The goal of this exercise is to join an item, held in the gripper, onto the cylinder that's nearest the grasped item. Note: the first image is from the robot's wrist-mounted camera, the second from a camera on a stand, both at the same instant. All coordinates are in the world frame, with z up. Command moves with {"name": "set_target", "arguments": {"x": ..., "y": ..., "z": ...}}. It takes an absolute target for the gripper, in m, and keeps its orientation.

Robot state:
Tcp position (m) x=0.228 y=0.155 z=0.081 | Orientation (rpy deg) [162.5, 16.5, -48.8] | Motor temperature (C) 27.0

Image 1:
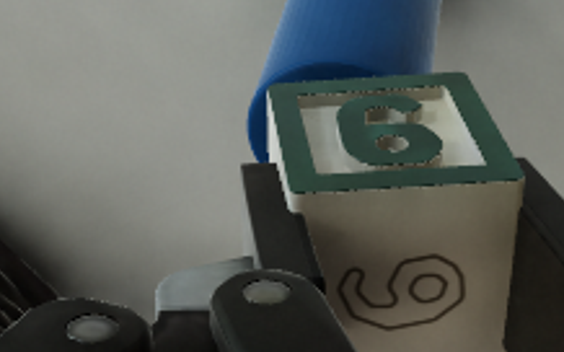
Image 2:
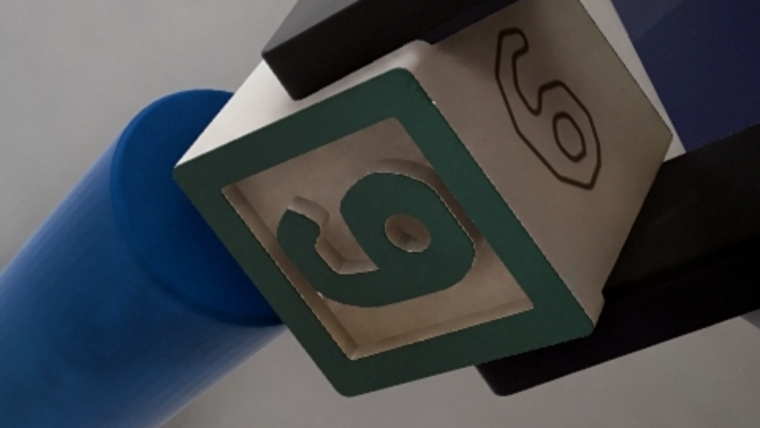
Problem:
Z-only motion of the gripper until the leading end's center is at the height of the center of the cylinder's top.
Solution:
{"name": "set_target", "arguments": {"x": 0.228, "y": 0.155, "z": 0.073}}
